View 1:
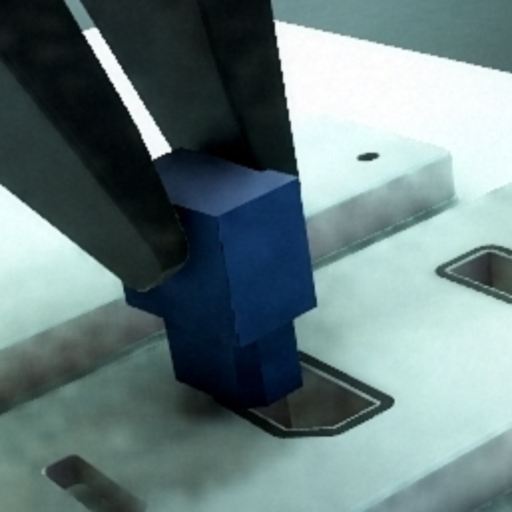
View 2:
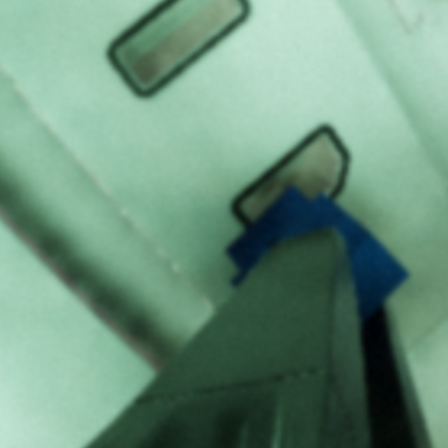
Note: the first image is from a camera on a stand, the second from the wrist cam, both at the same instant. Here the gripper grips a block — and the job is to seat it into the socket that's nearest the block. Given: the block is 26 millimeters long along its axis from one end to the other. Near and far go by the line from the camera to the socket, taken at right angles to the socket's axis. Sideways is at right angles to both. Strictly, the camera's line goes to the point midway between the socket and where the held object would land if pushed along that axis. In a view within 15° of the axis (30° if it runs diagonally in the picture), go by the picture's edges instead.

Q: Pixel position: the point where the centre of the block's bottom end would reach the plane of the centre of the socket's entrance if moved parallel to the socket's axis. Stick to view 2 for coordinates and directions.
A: x=270, y=229
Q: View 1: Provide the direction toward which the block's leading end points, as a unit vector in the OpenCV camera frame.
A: [0.15, 0.88, 0.45]
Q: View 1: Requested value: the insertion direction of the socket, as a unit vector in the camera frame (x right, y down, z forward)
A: [0.16, 0.88, 0.45]
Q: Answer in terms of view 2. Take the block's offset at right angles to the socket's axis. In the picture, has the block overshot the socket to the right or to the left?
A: It has overshot to the left.
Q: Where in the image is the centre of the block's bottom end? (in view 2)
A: x=271, y=229
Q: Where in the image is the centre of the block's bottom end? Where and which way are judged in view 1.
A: x=233, y=380
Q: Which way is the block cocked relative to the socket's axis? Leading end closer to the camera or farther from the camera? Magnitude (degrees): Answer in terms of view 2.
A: 0°
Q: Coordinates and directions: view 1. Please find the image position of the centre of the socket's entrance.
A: x=292, y=393
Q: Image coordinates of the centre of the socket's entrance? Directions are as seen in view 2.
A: x=297, y=189
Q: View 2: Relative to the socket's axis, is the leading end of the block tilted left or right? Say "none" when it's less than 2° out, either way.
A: none
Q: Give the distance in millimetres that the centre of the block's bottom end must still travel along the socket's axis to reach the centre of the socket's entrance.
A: 0.2 mm
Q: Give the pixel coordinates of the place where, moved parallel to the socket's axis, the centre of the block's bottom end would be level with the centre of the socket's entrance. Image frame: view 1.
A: x=233, y=382
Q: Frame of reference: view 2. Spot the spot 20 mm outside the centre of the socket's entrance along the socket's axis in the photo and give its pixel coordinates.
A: x=354, y=239
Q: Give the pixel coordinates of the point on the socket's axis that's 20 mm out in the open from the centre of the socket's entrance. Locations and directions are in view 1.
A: x=267, y=240
